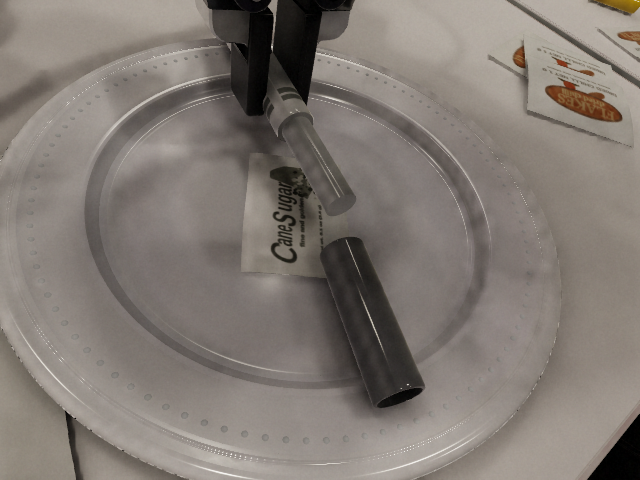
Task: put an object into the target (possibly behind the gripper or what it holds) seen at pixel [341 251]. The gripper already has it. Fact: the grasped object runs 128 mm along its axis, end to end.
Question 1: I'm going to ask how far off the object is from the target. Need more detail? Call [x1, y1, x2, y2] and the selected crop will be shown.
[230, 100, 450, 320]
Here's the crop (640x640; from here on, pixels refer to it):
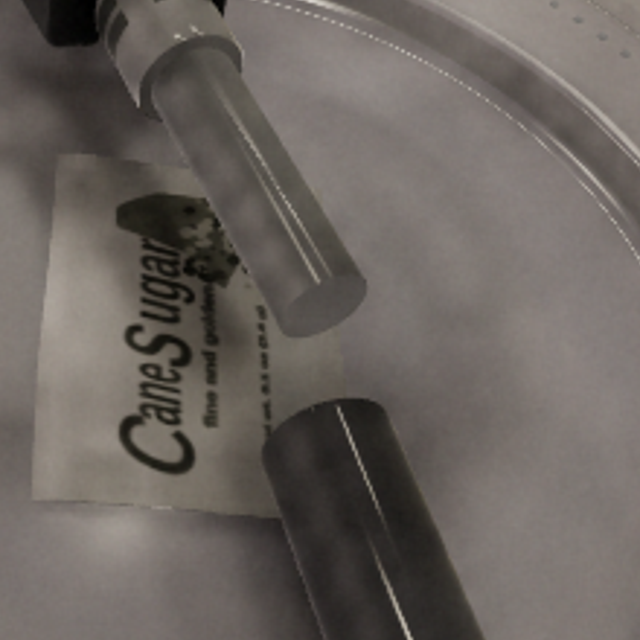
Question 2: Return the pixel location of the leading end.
[323, 307]
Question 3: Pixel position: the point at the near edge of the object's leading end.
[316, 284]
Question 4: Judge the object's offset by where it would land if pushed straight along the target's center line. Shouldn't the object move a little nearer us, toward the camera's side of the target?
No
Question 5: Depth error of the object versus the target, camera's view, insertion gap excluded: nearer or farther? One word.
nearer
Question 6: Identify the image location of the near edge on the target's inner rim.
[310, 407]
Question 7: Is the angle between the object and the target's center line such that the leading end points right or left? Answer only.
right
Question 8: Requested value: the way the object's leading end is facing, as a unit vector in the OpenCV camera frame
[0.43, 0.80, -0.42]
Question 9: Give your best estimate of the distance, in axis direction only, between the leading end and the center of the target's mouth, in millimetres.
14 mm
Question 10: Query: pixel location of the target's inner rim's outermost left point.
[264, 465]
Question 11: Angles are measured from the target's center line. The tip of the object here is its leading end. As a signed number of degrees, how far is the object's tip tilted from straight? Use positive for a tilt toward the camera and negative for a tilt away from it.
-10°
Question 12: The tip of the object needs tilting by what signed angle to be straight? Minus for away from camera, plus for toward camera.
+10°
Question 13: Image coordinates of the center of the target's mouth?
[325, 440]
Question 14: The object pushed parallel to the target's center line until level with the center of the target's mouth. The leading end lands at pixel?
[364, 402]
